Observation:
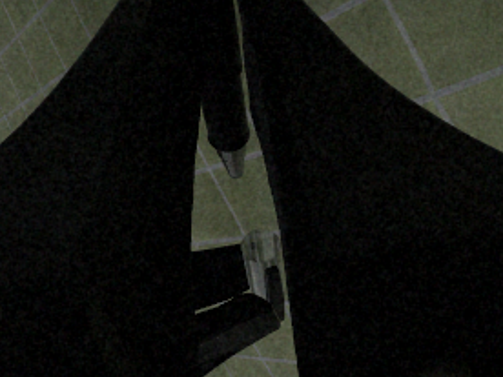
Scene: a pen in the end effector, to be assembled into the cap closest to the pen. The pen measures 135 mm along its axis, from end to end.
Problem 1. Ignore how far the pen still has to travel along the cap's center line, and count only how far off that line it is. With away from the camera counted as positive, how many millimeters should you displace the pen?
-3.9 mm

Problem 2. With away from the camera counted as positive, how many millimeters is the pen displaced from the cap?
3.9 mm

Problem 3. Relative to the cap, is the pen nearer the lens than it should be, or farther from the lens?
Farther

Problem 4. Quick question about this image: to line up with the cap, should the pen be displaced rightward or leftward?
It should be displaced rightward.

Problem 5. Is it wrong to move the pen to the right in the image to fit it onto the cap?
No

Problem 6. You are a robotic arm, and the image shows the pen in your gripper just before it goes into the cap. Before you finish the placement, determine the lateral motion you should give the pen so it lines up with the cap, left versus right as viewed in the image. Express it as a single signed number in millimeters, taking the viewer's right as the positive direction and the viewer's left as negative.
+3.0 mm
